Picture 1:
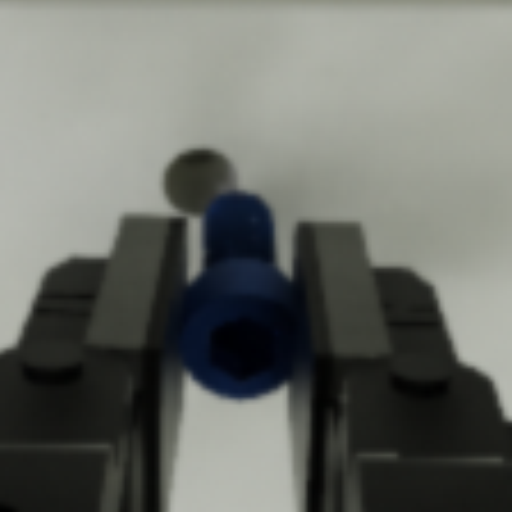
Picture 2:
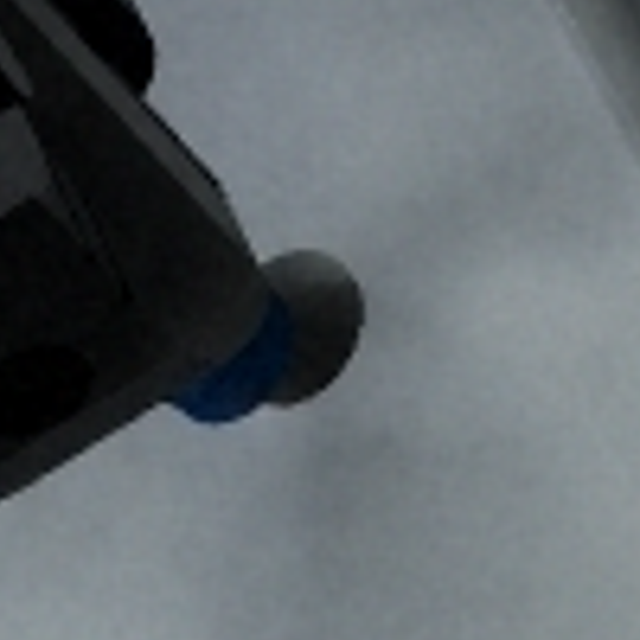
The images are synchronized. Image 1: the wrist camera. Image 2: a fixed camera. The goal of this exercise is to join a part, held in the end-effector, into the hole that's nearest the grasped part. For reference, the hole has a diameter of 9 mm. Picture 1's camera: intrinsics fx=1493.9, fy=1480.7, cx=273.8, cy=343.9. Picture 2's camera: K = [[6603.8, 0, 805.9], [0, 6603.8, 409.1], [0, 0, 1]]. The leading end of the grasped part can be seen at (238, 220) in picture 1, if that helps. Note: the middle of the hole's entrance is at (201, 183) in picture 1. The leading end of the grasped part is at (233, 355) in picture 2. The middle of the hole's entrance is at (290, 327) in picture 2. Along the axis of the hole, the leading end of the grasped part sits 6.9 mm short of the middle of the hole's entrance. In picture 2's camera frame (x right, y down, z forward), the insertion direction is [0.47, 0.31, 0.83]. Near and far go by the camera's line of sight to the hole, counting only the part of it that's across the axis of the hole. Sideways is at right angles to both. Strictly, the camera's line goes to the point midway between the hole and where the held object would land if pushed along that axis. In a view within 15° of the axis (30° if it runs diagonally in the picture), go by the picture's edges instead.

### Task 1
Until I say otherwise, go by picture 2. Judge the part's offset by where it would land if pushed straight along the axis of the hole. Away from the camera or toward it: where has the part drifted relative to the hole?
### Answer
Toward it

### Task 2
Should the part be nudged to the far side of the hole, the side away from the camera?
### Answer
Yes

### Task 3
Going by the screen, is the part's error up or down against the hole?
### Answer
The error is down on the screen.

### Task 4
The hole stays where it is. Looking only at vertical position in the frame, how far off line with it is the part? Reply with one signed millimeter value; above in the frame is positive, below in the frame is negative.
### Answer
-2.9 mm

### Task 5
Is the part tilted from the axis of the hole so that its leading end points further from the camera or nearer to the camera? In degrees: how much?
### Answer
Nearer, 1.9°
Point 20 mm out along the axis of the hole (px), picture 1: (210, 268)
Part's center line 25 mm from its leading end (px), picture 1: (241, 329)
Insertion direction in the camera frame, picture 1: [-0.09, -0.56, 0.83]
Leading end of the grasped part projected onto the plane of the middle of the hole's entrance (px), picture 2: (300, 394)
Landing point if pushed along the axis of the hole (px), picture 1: (234, 193)
